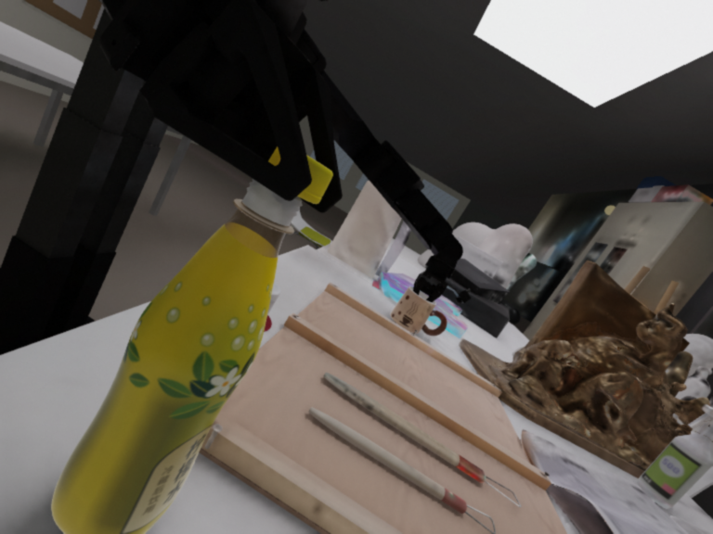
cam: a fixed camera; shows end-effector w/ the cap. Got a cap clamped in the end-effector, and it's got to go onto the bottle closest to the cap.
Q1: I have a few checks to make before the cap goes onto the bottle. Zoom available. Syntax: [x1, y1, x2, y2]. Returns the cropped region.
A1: [220, 140, 330, 250]
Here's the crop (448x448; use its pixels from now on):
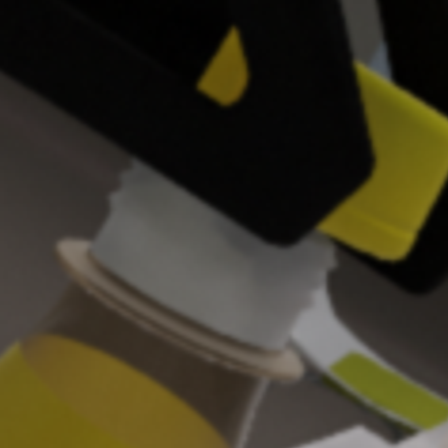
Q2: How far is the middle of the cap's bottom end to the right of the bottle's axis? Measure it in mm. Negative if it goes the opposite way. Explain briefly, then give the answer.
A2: Leading end at (290, 196), bottle at (243, 195)
Gap along the axis ≈ 2.4 mm
Pushed straight on, it lands at (281, 213)
Its miss has a component of 41.6 px right
Scale that way ≈ 8.58 px/mm
Offset = 41.6 / 8.58 = 4.8 mm
So: 4.8
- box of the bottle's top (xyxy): [144, 140, 339, 250]
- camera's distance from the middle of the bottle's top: 18.1 cm
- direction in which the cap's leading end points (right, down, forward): [-0.52, 0.83, 0.20]
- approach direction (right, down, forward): [-0.50, 0.84, 0.19]
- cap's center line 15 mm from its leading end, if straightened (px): (348, 87)
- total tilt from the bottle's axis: 1°
